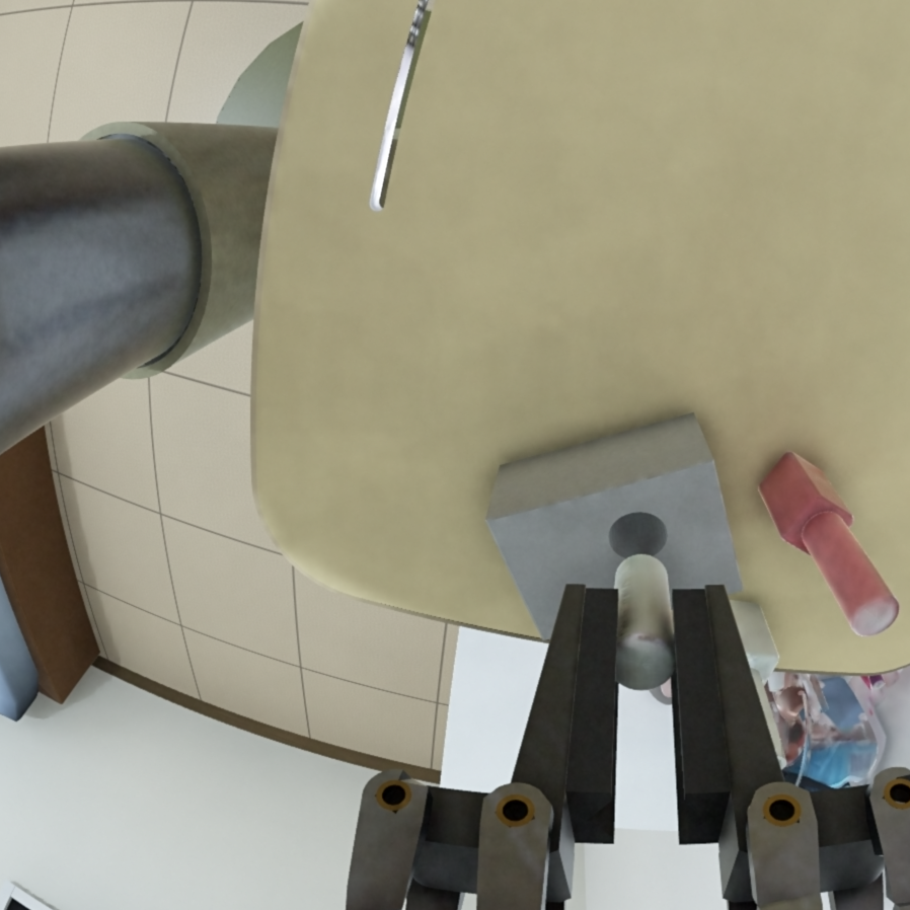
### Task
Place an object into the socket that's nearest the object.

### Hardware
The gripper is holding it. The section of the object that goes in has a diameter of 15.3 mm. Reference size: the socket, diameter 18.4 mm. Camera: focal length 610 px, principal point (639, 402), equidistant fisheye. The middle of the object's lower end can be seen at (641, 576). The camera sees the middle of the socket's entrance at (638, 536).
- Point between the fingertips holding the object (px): (645, 628)
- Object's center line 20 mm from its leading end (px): (643, 607)
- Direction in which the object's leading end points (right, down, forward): [-0.02, -0.13, 0.99]
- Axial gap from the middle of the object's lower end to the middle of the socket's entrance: 19 mm
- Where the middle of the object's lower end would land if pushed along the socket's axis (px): (636, 538)
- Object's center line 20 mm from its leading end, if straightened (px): (647, 622)
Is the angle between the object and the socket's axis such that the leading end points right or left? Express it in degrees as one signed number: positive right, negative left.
+2
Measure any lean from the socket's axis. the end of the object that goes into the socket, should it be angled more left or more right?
left
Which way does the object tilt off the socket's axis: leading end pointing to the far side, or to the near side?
Far side
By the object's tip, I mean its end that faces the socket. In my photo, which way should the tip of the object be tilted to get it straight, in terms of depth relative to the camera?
Toward the camera
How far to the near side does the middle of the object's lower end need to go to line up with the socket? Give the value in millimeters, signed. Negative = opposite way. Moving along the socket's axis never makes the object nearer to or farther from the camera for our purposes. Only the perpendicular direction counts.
+1
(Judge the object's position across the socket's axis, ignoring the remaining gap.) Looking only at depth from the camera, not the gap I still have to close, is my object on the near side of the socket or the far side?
It's on the far side.
